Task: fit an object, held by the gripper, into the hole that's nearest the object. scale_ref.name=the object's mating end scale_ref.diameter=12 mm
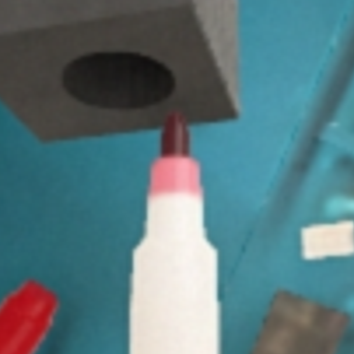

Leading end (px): [175, 110]
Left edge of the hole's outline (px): [60, 81]
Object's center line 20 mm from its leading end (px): [174, 241]
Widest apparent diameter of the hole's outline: 115 px
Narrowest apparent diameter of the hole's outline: 59 px
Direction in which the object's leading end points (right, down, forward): [0.00, -0.98, 0.22]
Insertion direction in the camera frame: [0.00, -0.96, 0.28]
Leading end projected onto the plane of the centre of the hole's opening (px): [175, 105]
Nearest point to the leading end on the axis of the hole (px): [118, 87]

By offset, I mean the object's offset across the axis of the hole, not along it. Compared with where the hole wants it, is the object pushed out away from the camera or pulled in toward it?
Pushed out

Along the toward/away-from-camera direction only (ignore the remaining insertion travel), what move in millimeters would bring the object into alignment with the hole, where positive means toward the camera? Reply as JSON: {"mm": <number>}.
{"mm": 6.1}

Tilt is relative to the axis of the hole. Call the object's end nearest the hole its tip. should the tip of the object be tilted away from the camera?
yes

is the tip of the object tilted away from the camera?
no
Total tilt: 4°
